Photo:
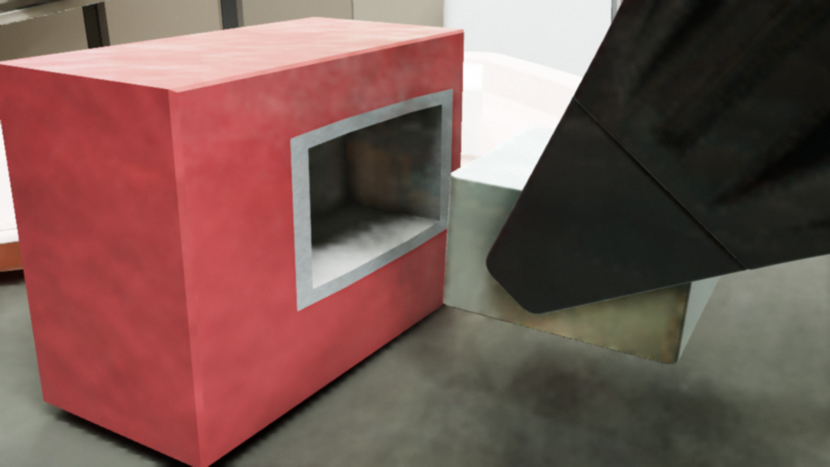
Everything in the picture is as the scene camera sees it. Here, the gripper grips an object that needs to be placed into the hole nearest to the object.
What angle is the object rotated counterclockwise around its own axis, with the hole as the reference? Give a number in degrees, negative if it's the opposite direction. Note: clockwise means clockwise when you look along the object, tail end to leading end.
0

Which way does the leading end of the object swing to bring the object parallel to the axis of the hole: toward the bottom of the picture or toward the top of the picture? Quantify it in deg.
1 deg down

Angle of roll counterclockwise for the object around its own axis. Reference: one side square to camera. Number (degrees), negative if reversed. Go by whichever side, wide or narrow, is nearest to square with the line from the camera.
21

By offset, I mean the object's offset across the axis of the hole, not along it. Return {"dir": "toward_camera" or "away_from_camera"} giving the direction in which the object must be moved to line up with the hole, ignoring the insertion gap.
{"dir": "toward_camera"}

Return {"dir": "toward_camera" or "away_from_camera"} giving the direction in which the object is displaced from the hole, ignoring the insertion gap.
{"dir": "away_from_camera"}

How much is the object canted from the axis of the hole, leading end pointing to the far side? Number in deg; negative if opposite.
-5

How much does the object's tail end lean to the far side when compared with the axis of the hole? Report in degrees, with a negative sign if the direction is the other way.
5
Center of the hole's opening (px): [382, 189]
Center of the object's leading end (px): [490, 207]
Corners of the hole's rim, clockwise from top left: [308, 145], [442, 102], [439, 223], [312, 291]
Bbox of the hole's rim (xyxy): [308, 102, 442, 291]
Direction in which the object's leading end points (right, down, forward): [-0.89, -0.20, 0.41]
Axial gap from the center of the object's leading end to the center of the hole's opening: 17 mm
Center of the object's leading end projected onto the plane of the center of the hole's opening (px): [407, 191]
